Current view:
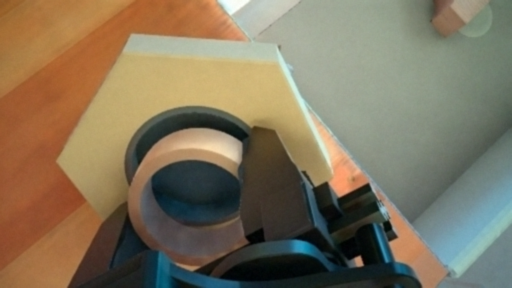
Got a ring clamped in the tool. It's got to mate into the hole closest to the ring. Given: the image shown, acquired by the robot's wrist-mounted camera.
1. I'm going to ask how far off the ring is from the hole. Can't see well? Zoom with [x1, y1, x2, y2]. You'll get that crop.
[120, 48, 360, 288]
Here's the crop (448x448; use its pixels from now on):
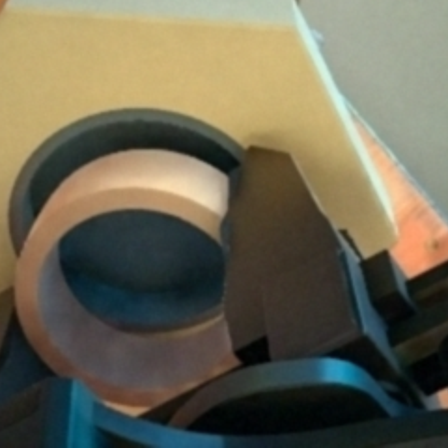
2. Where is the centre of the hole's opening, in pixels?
(144, 228)
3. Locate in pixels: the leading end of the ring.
(154, 257)
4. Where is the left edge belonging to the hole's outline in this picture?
(21, 216)
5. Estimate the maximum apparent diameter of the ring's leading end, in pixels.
238 px
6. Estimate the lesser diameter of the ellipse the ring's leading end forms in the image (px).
206 px
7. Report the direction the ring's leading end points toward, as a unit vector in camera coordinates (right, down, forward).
[0.04, -0.41, 0.91]
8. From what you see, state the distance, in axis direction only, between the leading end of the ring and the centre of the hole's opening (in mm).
5 mm
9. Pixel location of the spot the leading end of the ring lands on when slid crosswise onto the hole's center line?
(142, 245)
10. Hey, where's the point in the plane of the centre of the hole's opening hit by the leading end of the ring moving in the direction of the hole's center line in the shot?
(155, 240)
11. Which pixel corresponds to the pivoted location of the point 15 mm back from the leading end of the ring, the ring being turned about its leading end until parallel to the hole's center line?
(148, 312)
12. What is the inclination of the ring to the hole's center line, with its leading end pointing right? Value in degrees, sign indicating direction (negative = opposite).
5
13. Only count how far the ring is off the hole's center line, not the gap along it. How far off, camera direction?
2 mm too far from the camera.
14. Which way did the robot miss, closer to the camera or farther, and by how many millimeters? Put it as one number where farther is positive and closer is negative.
+2 mm
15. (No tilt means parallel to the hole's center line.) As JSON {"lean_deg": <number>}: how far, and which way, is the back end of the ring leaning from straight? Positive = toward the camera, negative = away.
{"lean_deg": 6}
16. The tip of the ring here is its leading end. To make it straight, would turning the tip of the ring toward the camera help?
Yes
